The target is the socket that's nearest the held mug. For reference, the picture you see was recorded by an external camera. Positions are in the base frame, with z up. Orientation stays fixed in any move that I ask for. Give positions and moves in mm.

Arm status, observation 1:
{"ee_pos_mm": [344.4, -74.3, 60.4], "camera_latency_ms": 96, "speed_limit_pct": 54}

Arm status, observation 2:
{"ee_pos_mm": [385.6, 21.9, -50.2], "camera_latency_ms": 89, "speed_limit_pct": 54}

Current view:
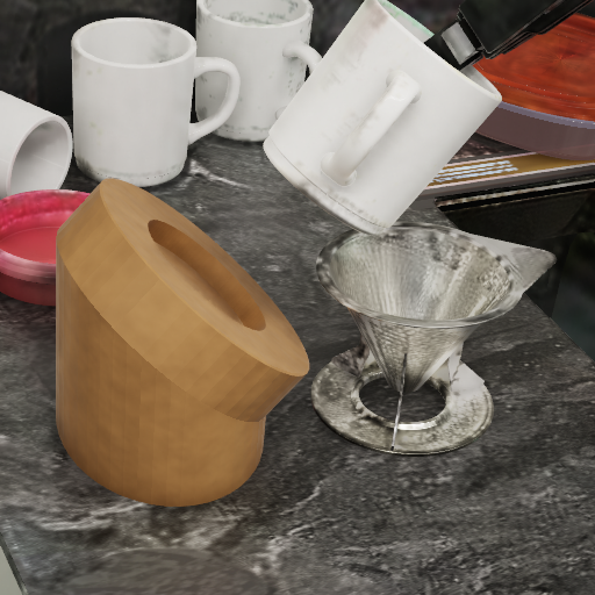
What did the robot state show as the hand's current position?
[385.6, 21.9, -50.2]
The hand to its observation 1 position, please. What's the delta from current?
[-41.2, -96.2, 110.6]
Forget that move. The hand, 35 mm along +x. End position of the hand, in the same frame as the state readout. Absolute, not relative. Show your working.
Now at [385.6, 21.9, -50.2]
Move by [35.0, 0.0, 0.0]
x: 385.6 + 35.0 = 420.6
y: 21.9 + 0.0 = 21.9
z: -50.2 + 0.0 = -50.2
Answer: [420.6, 21.9, -50.2]
